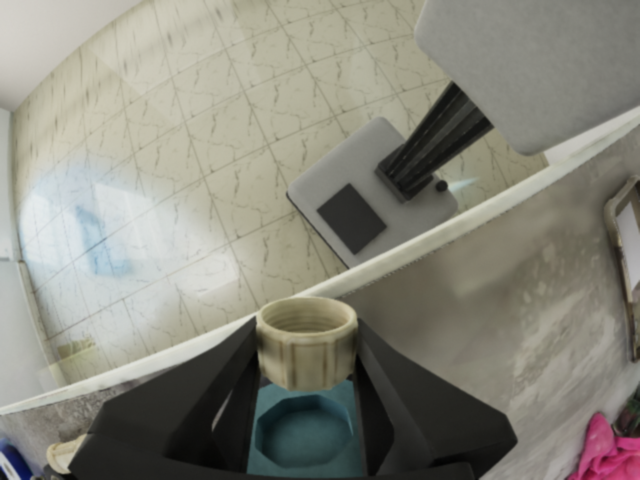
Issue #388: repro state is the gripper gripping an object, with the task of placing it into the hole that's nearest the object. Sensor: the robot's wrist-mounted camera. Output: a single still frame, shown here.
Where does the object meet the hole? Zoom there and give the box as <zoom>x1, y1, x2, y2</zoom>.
<zoom>200, 240, 440, 480</zoom>
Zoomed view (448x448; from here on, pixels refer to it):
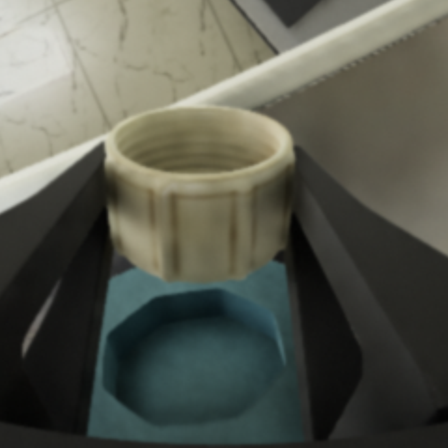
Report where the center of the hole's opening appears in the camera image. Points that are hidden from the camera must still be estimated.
[191, 351]
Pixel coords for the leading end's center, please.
[200, 237]
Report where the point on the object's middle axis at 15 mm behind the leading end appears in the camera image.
[199, 179]
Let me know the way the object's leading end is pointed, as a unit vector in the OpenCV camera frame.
[0.00, 0.99, 0.15]
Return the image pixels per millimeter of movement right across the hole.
4.4
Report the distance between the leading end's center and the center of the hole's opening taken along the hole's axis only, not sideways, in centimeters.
2.38
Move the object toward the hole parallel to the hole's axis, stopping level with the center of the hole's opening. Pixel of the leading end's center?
[216, 308]
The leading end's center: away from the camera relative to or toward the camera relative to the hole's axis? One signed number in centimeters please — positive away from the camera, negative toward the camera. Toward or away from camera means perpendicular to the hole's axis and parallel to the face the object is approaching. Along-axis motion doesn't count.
1.20
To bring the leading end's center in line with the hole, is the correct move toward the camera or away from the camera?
Toward
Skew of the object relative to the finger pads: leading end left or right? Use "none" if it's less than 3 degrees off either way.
none
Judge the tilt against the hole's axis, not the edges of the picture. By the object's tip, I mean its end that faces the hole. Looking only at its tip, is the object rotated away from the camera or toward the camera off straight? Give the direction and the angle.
Toward the camera, 4°
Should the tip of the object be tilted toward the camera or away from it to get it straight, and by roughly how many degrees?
Away from the camera, 4°
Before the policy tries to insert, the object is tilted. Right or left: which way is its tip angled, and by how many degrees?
Left, 9 degrees
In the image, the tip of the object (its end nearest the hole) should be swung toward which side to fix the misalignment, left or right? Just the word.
right
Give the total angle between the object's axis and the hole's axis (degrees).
10
